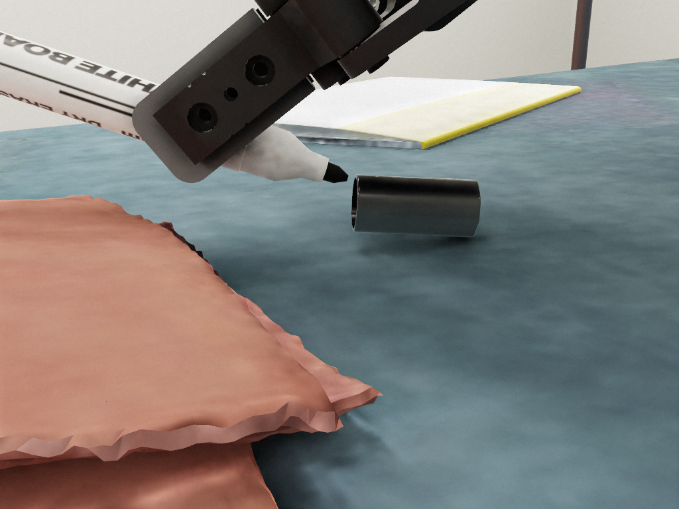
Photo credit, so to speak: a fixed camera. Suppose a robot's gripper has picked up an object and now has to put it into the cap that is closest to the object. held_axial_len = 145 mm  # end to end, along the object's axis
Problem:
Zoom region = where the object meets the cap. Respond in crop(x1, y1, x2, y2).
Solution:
crop(220, 80, 420, 280)
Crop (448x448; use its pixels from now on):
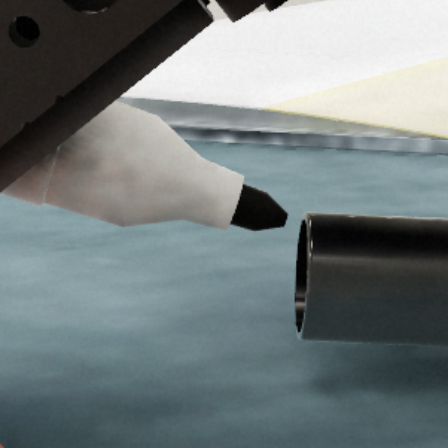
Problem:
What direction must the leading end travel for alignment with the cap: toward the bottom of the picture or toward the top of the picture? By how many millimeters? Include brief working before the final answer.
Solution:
Leading end at (285, 220), cap at (301, 276)
Gap along the axis ≈ 2.5 mm
Pushed straight in, it lands at (308, 221)
Its miss has a component of 55.1 px toward the top of the picture
Scale that way ≈ 8.88 px/mm
Offset = 55.1 / 8.88 = 6.2 mm
Answer: Down, 6.2 mm
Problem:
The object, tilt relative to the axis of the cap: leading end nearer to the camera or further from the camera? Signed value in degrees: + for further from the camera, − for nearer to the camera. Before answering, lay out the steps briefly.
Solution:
If it were straight, the object would be seen about 85° from end-on
It's seen about 83° from end-on
Its back end leans 85 - 83 = 2° nearer to the camera, so its leading end points further from the camera
Answer: 2
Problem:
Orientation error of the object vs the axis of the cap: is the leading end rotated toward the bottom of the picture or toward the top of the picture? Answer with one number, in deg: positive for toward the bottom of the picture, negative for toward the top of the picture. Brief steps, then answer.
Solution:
Leading end at (285, 220)
20 mm back along its center line: (114, 163)
If it were straight, that would be at (105, 211)
The difference has a component of 48.9 px toward the top of the picture
At about 9.14 px/mm, that's 48.9 / 9.14 = 5.4 mm
Its back end leans asin(5.4 / 20) = 16° that way, so its leading end points toward the bottom of the picture
Answer: 16
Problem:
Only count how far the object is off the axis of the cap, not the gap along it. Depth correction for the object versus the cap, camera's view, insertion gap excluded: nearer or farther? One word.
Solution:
farther
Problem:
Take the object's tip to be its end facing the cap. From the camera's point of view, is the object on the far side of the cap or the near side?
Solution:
The near side
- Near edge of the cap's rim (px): (307, 277)
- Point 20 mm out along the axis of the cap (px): (126, 268)
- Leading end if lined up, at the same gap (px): (279, 275)
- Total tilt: 16°
